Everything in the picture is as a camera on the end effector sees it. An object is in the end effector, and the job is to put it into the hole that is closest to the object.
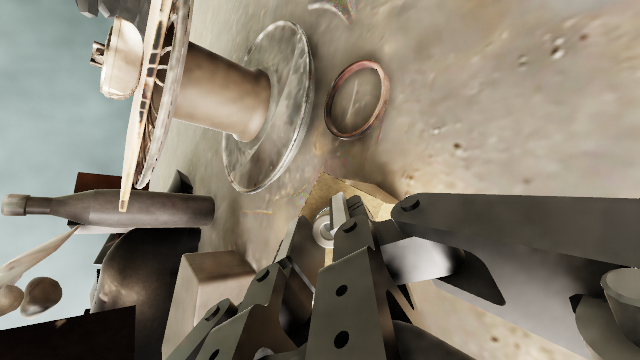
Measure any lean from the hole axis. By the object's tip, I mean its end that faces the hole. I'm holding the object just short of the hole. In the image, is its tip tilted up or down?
Up
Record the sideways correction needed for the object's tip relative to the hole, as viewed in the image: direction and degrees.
Left, 6°
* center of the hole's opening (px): (334, 226)
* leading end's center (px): (331, 225)
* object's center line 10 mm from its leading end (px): (329, 231)
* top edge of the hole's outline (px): (334, 206)
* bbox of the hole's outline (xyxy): [314, 206, 354, 247]
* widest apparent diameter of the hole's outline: 41 px
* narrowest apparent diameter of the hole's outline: 40 px
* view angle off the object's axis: 17°
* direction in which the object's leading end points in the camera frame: [0.16, -0.09, 0.98]
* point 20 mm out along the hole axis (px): (334, 229)
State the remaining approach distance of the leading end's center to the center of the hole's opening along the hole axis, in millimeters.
Unclear from nearly end-on: about 1 to 15 mm. A side view would help.
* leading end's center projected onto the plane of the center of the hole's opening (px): (331, 224)
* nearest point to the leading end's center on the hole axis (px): (334, 227)
